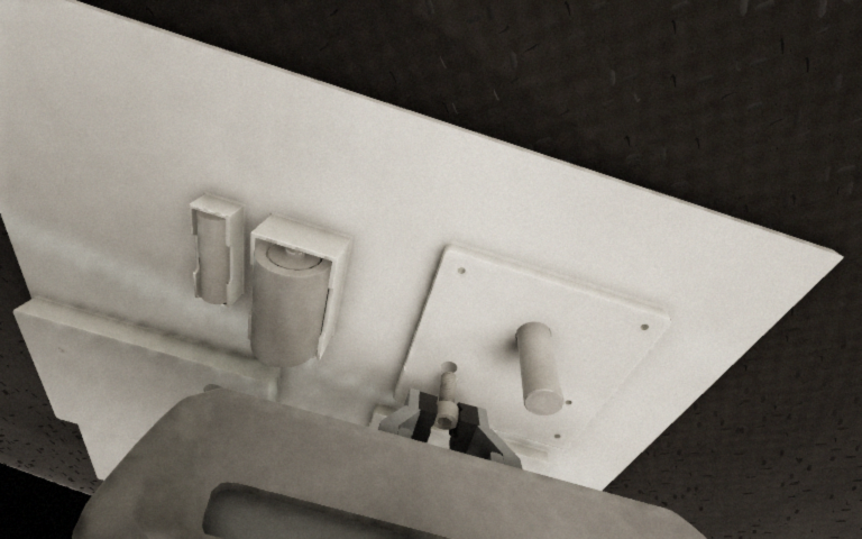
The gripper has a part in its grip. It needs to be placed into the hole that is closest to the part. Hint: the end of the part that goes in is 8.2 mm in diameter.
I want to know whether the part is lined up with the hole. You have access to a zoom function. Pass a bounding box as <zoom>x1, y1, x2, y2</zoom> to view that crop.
<zoom>410, 340, 530, 460</zoom>
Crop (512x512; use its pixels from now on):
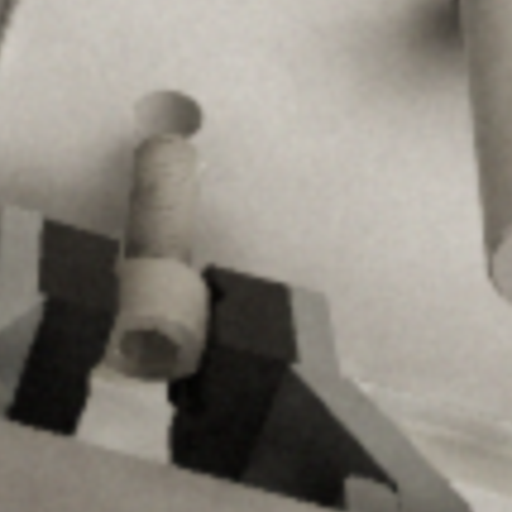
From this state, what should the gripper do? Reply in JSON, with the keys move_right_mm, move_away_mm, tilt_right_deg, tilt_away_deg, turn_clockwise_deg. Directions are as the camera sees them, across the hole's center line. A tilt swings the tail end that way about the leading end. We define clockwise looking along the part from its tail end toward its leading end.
{"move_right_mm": -0.6, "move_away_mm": -3.9, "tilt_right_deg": 0, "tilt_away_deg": -2, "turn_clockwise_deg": 0}
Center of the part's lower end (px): (167, 155)
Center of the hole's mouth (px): (167, 116)
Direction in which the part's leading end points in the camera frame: [0.11, -0.55, 0.83]
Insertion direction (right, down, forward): [0.12, -0.53, 0.84]
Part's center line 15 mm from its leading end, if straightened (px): (157, 250)
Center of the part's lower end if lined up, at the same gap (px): (165, 133)
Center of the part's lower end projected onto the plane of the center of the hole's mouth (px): (169, 138)
